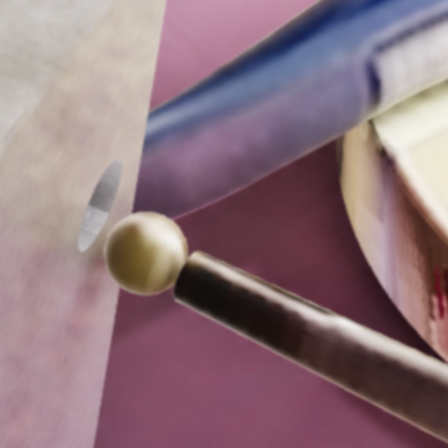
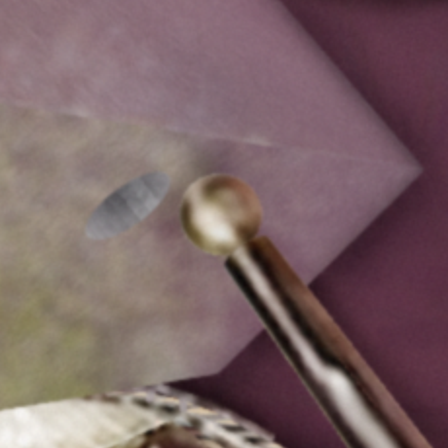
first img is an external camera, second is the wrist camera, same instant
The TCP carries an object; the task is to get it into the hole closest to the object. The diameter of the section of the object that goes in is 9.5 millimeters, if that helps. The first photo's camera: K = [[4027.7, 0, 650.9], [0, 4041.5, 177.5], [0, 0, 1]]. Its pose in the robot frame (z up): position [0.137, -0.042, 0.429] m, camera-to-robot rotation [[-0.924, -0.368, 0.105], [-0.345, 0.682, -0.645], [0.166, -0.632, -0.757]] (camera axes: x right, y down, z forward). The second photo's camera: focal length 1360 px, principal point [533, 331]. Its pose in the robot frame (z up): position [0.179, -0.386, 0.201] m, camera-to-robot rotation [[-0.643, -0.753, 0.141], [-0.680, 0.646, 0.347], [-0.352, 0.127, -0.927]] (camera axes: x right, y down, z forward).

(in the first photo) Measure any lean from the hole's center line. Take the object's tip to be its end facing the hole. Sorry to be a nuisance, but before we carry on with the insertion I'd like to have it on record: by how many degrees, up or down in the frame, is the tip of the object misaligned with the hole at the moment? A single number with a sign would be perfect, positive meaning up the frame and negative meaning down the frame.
+3°

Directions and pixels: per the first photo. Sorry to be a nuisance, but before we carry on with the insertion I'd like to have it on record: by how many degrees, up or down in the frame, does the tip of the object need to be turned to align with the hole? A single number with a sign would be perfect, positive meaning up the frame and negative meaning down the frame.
-3°

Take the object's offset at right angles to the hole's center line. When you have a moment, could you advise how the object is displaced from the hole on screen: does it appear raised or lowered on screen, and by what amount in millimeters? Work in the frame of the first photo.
Lowered, 2.8 mm

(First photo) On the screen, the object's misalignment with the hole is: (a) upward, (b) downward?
(b) downward

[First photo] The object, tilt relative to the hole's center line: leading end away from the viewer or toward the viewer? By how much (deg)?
Away, 1 deg

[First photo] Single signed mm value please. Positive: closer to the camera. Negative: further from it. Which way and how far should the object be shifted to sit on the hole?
9.7

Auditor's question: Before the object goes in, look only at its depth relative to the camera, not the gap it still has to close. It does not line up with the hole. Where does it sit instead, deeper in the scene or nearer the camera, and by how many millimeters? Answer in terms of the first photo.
Deeper in the scene, 9.7 mm
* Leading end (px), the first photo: [109, 236]
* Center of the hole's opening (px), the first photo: [100, 205]
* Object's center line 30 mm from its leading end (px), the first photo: [341, 347]
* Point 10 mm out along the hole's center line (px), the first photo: [181, 238]
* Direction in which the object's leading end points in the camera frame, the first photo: [-0.90, -0.42, 0.13]
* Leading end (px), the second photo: [197, 183]
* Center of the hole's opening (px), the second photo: [128, 206]
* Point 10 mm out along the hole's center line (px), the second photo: [182, 272]
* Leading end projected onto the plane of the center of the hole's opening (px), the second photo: [196, 182]
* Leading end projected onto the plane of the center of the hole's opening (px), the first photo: [108, 235]

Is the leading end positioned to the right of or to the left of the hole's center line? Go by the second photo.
Right

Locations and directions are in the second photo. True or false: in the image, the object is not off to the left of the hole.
True

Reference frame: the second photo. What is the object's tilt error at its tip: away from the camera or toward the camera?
The tip is off by 3° toward the camera.

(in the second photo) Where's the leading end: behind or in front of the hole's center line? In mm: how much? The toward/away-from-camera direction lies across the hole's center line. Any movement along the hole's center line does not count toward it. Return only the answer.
Behind, 6.6 mm

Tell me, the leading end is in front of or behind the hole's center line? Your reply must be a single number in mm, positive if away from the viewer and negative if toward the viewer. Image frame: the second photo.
6.6
